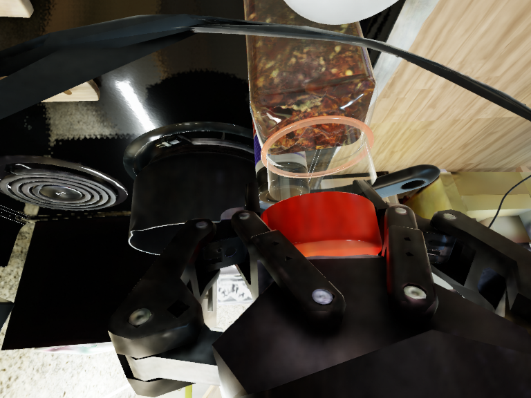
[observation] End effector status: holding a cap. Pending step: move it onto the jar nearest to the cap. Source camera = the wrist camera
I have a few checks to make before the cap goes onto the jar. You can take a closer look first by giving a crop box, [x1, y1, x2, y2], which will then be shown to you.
[220, 110, 410, 300]
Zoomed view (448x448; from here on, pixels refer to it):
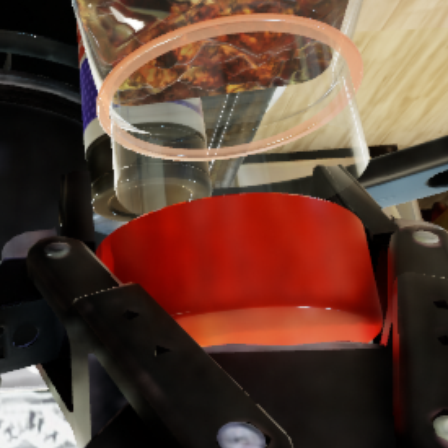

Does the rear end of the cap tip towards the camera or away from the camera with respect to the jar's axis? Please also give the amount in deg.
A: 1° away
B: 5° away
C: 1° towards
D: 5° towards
D

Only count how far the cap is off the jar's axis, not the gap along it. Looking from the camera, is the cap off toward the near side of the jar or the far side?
Far side

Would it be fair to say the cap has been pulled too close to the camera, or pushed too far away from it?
pushed

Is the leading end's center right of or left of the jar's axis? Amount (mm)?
Left, 4.8 mm
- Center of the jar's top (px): (227, 105)
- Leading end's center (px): (225, 253)
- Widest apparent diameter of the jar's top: 271 px
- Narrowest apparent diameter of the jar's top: 134 px
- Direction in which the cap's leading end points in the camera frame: [-0.04, -0.89, 0.44]
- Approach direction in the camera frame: [-0.07, -0.93, 0.37]
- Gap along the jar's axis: 29.6 mm
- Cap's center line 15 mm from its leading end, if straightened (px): (235, 324)
